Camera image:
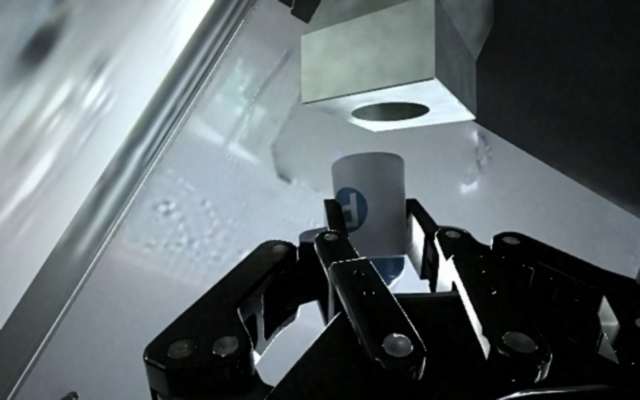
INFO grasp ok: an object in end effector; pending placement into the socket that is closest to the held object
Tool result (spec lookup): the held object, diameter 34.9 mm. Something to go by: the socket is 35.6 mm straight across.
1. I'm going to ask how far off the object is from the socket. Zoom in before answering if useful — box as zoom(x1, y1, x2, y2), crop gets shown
zoom(250, 70, 470, 290)
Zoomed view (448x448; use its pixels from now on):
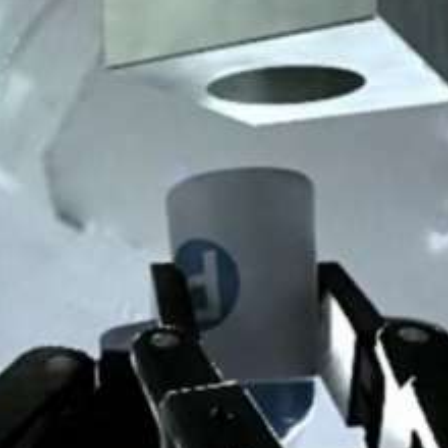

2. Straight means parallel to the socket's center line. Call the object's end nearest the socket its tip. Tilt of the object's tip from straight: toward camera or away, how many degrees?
Away, 8°

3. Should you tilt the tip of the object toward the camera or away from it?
toward

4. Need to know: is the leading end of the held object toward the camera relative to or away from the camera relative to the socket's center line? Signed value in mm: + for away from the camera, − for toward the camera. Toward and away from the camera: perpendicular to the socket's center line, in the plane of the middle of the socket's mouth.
3

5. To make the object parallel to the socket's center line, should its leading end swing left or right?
right

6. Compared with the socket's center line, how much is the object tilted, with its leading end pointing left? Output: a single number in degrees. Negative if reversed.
4
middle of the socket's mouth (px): x=284, y=87
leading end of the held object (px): x=238, y=185
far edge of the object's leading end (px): x=240, y=202
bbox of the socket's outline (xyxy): [206, 65, 365, 104]
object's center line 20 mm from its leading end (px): x=243, y=269
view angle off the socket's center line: 76 degrees
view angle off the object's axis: 75 degrees

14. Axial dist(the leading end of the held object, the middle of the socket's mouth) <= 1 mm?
no
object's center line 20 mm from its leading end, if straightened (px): x=238, y=270
